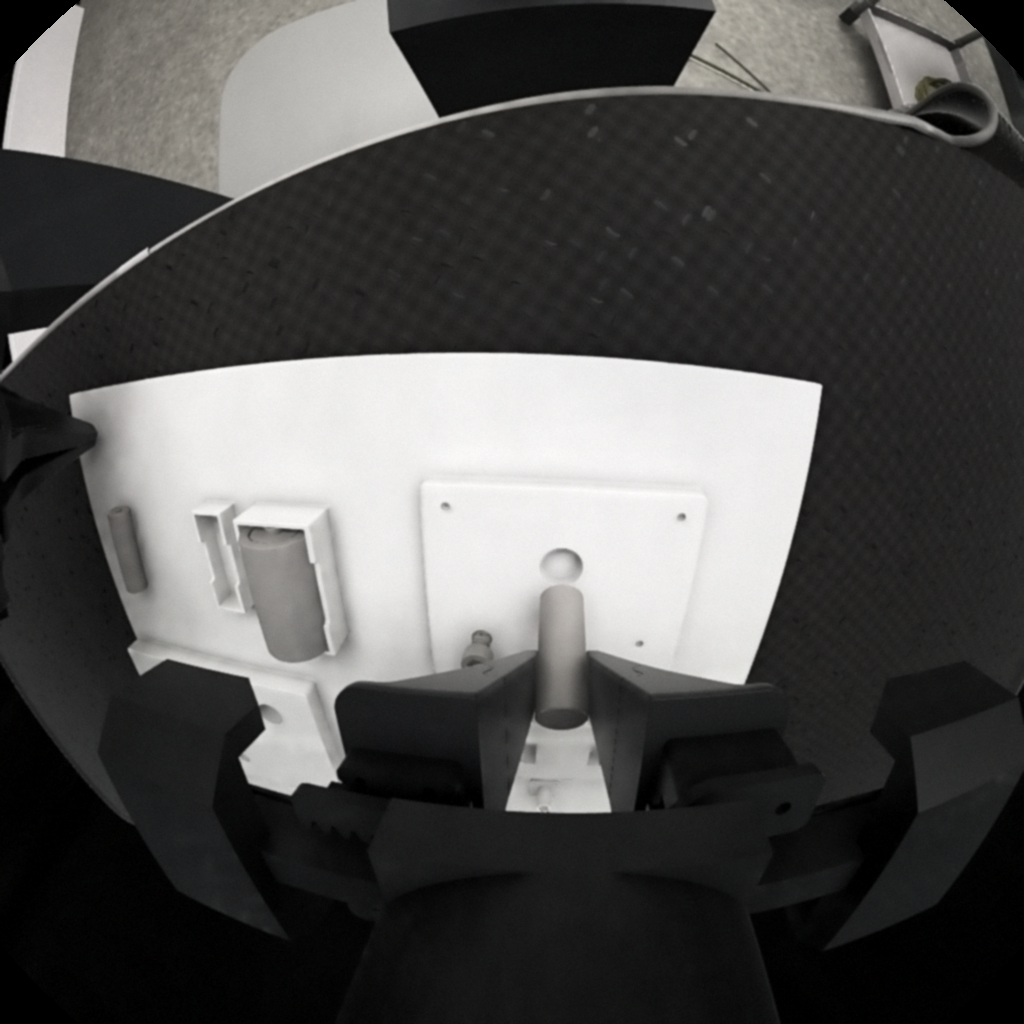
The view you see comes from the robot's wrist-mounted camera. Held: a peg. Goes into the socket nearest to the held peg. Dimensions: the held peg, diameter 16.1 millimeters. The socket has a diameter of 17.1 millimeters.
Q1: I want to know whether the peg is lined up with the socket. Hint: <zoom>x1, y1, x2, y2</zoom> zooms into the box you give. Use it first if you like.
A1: <zoom>430, 460, 730, 760</zoom>
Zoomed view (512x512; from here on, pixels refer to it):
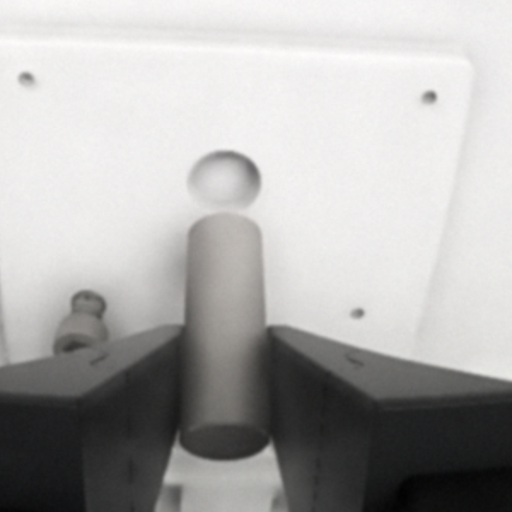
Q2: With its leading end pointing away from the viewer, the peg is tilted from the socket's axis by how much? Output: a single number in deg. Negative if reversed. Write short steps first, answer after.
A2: Leading end at (224, 236)
30 mm back along its center line: (225, 353)
If it were straight, that would be at (227, 324)
The difference has a component of 33.4 px away from the viewer
At about 4.03 px/mm, that's 33.4 / 4.03 = 8.3 mm
Its back end leans asin(8.3 / 30) = 16° that way, so its leading end points toward the viewer
So: -16
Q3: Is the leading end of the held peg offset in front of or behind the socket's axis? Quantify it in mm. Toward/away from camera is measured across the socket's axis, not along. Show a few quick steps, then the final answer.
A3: Leading end at (224, 236), socket at (224, 183)
Gap along the axis ≈ 17.1 mm
Pushed straight in, it lands at (223, 196)
Its miss has a component of 12.4 px away from the viewer
Scale that way ≈ 3.73 px/mm
Offset = 12.4 / 3.73 = 3.3 mm
So: 3.3 mm behind
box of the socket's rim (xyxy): [186, 151, 260, 215]
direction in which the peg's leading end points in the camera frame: [0.07, -0.62, 0.78]
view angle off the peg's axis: 49°
